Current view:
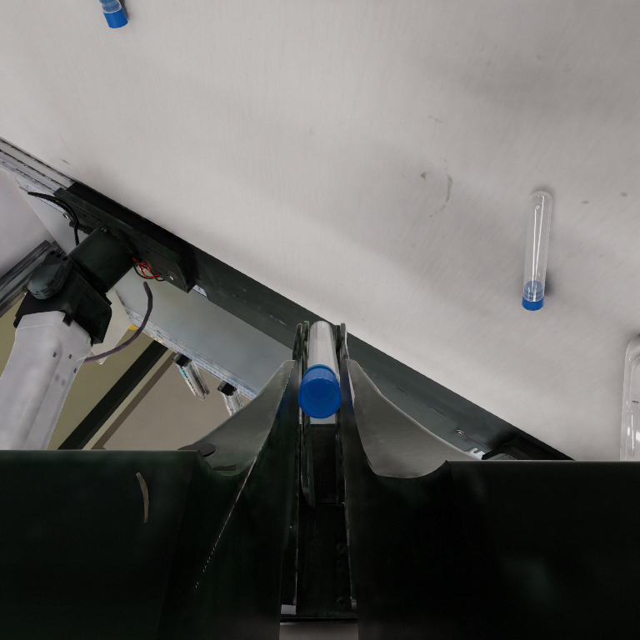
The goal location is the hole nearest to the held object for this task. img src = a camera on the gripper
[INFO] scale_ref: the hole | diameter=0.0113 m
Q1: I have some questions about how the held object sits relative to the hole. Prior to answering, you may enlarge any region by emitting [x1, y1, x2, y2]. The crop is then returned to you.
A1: [260, 310, 370, 420]
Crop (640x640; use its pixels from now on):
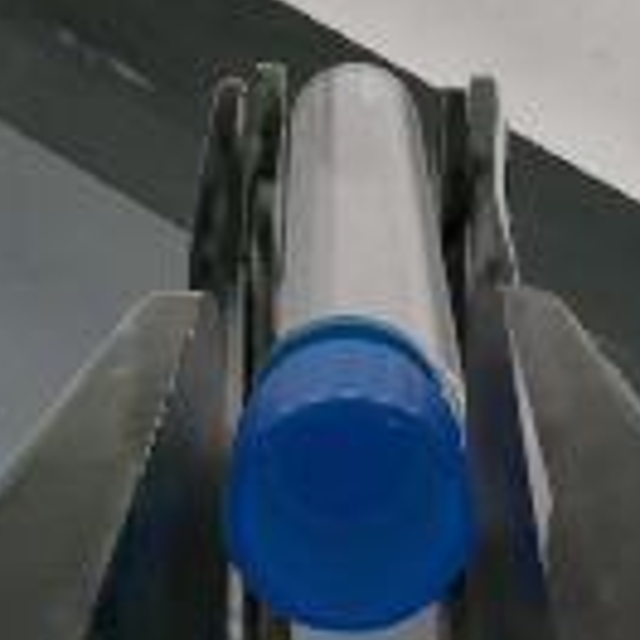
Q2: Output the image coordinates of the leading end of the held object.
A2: [346, 397]
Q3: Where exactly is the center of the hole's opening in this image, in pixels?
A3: [373, 426]
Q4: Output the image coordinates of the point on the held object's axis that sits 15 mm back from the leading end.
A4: [348, 504]
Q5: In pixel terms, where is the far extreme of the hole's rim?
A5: [377, 511]
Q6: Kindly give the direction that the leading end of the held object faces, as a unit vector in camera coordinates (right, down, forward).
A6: [-0.01, -0.24, 0.97]
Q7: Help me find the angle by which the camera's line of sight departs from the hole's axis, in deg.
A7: 22.0°
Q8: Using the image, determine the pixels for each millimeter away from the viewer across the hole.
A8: 15.1
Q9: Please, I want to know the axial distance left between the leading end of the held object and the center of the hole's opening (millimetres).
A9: 11.5 mm
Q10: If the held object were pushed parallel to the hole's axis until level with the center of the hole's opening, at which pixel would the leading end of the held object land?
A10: [344, 328]
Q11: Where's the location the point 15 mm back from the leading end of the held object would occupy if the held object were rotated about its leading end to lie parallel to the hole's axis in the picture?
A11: [350, 504]
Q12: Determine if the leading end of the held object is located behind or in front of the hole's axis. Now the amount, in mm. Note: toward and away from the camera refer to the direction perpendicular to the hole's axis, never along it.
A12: in front, 6.5 mm
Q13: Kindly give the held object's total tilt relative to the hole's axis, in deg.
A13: 0.4°
